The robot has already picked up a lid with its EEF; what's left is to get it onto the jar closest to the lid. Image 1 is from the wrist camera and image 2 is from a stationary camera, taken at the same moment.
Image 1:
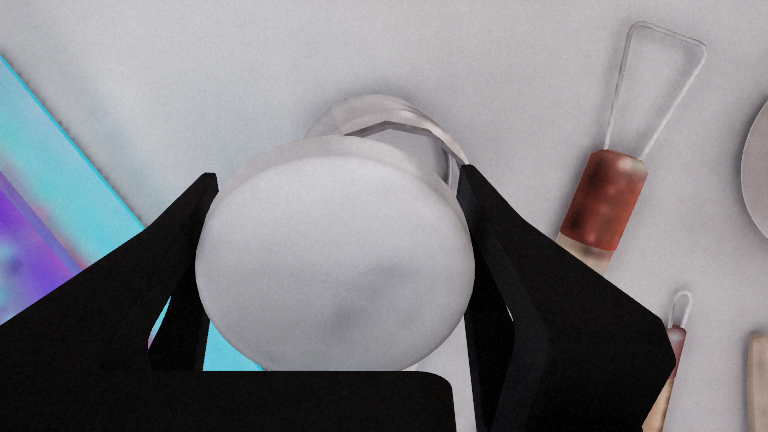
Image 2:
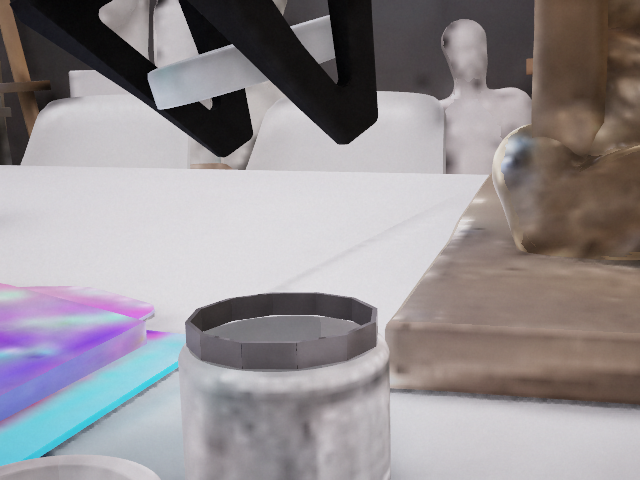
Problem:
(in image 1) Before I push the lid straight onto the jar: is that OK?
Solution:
No. Swing the lid's back end 10° right and 12° towards the camera, pivoting on its leading end. Shift the lid 18 mm right and 17 mm away from the camera. Then guide it straight on.
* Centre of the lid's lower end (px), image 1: (337, 255)
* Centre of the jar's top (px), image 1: (392, 209)
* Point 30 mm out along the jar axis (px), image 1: (408, 239)
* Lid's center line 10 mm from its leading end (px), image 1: (336, 282)
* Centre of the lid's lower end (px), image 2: (256, 77)
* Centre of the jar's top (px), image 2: (282, 314)
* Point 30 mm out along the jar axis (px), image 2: (278, 209)
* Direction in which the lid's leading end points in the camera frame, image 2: [0.29, 0.93, 0.24]
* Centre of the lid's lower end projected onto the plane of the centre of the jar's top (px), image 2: (265, 294)
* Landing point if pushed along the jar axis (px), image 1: (320, 182)
